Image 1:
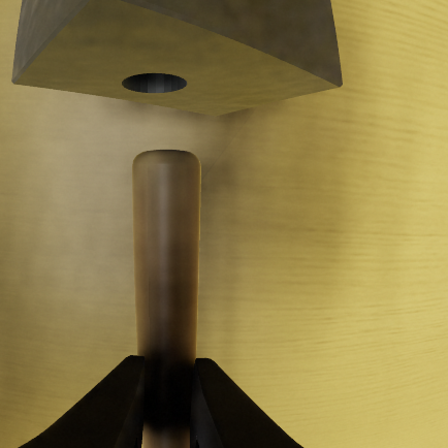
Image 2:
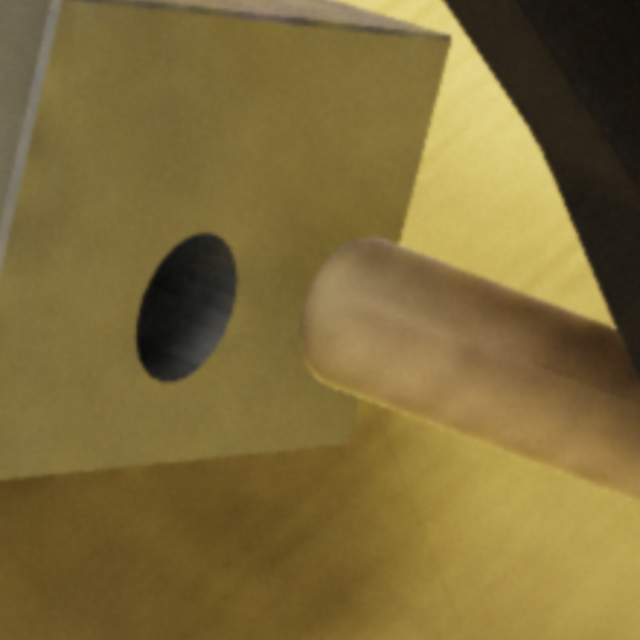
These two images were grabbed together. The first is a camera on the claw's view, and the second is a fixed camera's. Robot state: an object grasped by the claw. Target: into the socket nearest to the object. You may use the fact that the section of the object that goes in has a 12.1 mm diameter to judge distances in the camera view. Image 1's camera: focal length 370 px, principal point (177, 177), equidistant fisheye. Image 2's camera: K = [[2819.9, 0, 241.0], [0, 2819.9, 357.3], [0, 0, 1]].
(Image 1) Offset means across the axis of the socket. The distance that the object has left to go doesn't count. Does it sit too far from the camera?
No.
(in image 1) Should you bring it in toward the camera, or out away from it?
Out away from it
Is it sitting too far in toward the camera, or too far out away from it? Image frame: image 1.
Too far in toward the camera
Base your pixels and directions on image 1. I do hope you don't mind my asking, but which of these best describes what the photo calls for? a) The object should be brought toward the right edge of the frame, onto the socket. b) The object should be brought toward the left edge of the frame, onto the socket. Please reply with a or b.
b
